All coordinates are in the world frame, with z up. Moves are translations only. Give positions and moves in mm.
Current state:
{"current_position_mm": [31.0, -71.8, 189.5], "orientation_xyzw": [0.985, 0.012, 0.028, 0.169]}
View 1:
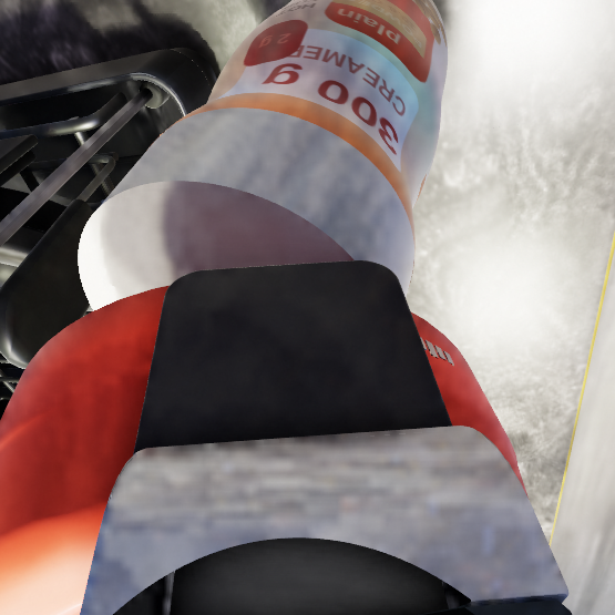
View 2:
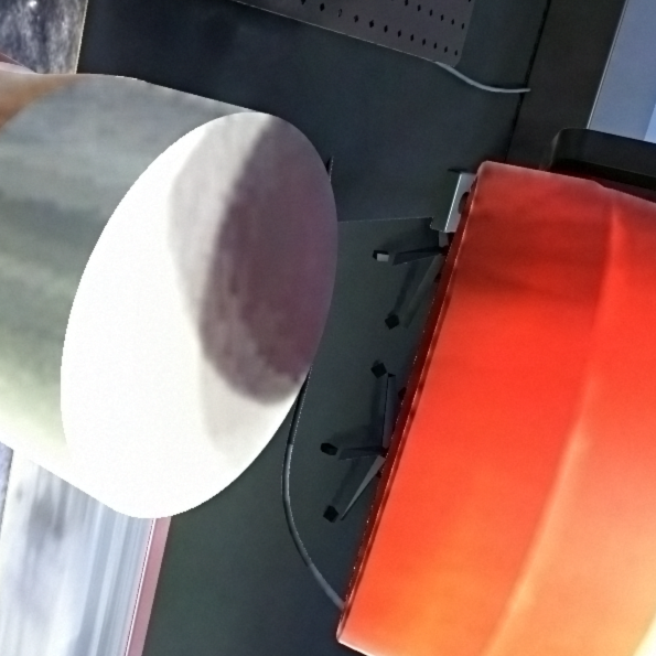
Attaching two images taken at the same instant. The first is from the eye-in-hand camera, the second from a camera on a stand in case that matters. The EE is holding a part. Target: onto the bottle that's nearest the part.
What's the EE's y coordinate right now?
-71.8

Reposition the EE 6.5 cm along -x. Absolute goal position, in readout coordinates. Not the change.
[-34.0, -71.8, 189.5]

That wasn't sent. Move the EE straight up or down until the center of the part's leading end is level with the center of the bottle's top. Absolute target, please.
[31.0, -71.8, 163.9]
